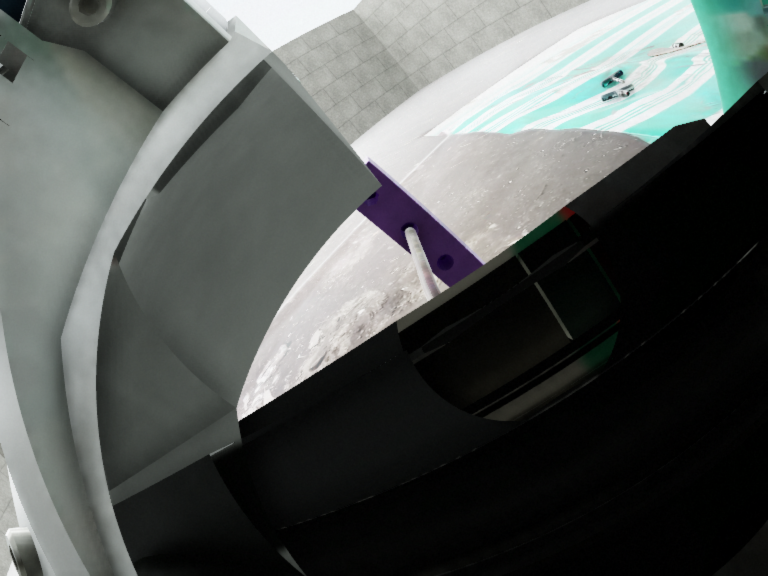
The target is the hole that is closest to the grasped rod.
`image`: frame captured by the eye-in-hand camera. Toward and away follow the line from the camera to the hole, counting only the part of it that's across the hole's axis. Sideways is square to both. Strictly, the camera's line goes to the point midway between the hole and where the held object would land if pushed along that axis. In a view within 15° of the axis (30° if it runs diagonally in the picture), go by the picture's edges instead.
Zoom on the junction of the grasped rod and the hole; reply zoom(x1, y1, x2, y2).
zoom(360, 180, 460, 280)
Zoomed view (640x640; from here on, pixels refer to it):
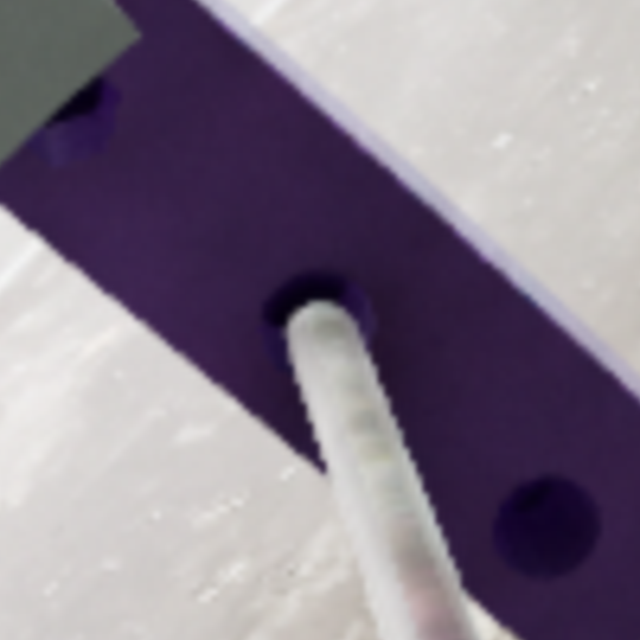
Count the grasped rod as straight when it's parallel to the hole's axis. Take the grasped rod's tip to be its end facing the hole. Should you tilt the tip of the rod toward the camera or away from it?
away
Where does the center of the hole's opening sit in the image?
[317, 327]
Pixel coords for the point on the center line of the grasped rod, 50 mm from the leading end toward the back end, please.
[401, 531]
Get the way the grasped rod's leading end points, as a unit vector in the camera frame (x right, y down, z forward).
[-0.09, -0.49, 0.86]
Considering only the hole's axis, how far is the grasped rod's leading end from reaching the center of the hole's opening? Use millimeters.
0.6 mm
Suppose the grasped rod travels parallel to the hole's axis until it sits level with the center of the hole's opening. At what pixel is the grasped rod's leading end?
[316, 325]
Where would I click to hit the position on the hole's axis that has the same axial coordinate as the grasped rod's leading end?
[317, 329]
